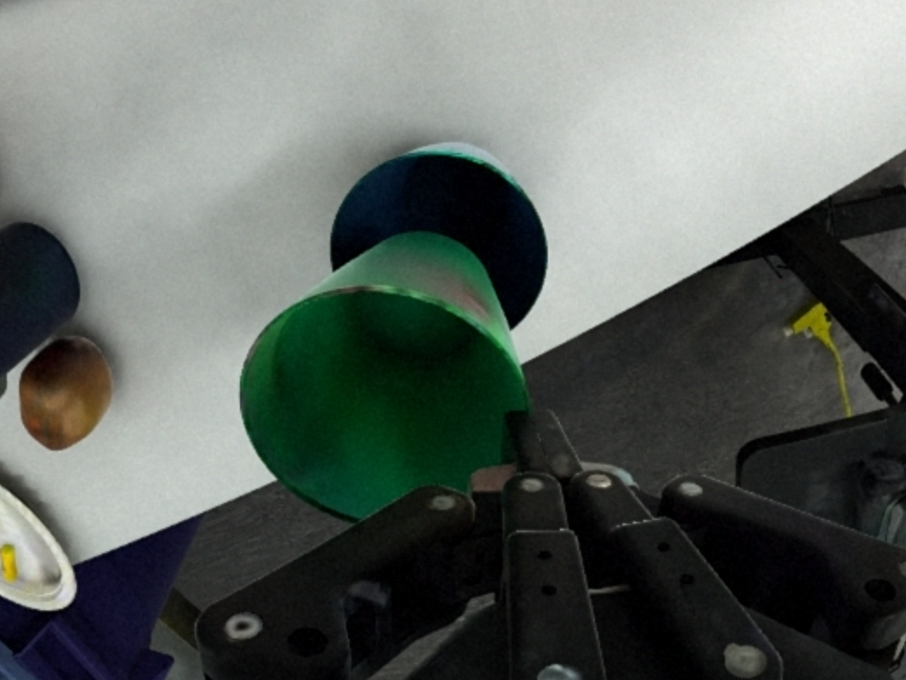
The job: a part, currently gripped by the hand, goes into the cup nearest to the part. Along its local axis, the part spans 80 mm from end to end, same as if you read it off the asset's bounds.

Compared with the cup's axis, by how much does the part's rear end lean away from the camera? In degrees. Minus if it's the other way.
-1
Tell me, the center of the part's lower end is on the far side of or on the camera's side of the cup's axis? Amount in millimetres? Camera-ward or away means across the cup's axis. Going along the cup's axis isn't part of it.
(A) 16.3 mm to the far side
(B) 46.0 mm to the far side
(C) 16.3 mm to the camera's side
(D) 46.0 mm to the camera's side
A
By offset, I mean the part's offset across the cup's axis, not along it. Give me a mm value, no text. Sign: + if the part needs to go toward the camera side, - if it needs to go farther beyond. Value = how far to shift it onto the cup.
16.3
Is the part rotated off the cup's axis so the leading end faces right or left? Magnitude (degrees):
0°
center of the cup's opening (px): [437, 259]
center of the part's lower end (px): [422, 298]
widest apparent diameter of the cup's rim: 212 px
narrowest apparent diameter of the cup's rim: 195 px
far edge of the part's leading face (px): [406, 356]
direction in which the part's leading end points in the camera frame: [0.16, -0.41, 0.90]
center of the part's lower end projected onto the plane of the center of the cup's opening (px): [422, 297]
